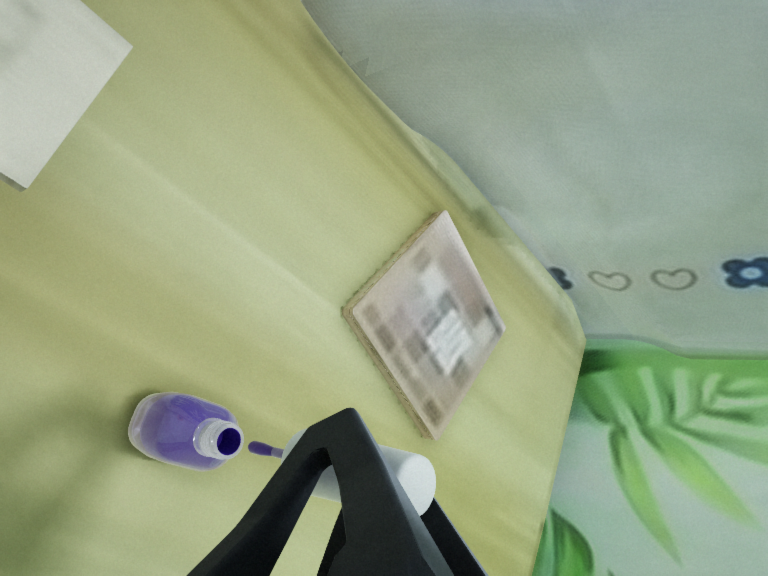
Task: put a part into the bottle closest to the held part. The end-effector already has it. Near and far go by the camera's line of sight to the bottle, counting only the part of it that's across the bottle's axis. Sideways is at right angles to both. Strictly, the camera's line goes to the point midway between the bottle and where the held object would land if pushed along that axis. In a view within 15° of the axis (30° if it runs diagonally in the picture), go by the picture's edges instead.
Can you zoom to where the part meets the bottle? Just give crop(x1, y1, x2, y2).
crop(150, 350, 300, 500)
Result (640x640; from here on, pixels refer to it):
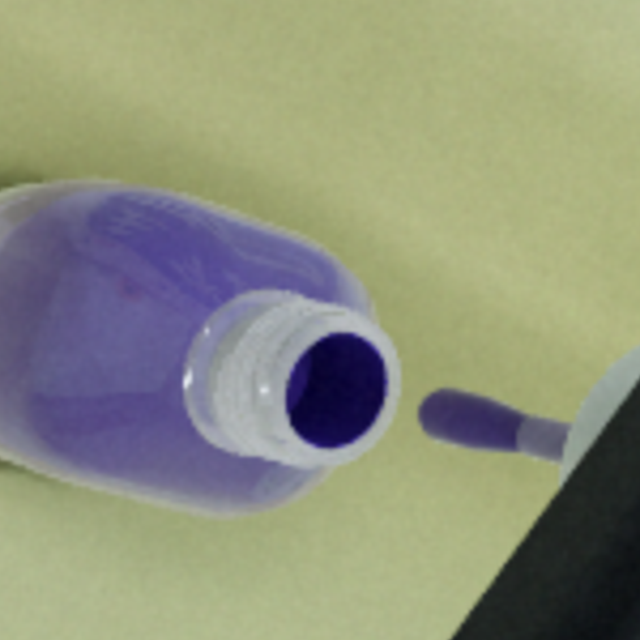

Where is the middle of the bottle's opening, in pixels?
[338, 390]

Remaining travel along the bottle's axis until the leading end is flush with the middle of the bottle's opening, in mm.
23.9 mm

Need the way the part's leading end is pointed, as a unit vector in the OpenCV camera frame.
[-0.70, 0.06, 0.71]

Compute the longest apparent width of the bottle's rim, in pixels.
119 px

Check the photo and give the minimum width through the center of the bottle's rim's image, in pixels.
96 px

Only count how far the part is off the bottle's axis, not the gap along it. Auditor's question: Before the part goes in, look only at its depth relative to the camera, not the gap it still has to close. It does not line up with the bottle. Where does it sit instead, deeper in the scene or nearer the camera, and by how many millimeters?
Nearer the camera, 6.4 mm

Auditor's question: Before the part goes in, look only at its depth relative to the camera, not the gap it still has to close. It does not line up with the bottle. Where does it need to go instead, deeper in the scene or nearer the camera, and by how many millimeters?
Deeper in the scene, 6.4 mm

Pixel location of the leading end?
[434, 411]

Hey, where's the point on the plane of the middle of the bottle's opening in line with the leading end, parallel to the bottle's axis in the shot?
[270, 371]

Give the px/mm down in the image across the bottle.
13.0

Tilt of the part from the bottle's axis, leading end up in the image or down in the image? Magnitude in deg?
0 degrees

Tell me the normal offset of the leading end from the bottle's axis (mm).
6.4 mm
